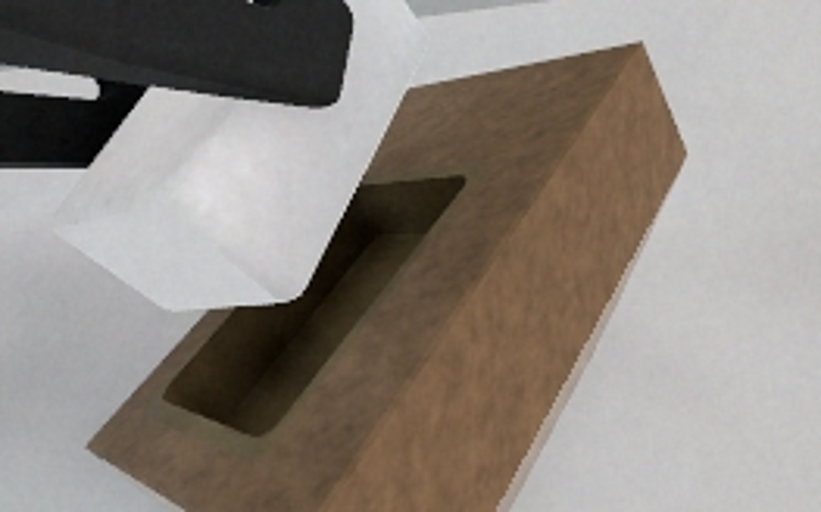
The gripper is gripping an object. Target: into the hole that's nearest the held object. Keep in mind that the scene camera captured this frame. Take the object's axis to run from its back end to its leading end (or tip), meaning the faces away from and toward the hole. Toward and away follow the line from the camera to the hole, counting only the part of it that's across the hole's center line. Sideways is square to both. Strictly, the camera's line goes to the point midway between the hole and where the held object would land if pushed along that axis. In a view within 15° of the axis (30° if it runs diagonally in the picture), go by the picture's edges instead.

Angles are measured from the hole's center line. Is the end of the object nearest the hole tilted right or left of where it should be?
right

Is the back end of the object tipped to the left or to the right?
left

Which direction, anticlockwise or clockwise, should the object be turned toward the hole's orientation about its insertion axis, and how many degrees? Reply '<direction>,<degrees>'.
clockwise,9.6

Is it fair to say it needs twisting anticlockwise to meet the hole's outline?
No

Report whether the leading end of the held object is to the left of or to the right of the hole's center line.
Right

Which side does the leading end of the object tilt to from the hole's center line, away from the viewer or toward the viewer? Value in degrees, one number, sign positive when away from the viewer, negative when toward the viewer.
+5.3

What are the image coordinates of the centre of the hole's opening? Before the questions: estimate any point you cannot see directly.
[315, 285]

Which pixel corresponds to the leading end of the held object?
[306, 172]

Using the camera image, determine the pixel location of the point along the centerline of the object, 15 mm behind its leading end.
[240, 106]

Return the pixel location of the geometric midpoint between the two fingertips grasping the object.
[260, 100]

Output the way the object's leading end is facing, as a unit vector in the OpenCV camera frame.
[0.54, 0.59, 0.59]

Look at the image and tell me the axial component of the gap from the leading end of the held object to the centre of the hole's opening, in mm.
17.6 mm

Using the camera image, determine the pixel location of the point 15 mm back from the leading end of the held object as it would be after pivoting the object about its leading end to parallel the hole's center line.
[248, 96]

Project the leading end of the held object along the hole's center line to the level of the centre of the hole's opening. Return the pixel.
[364, 249]
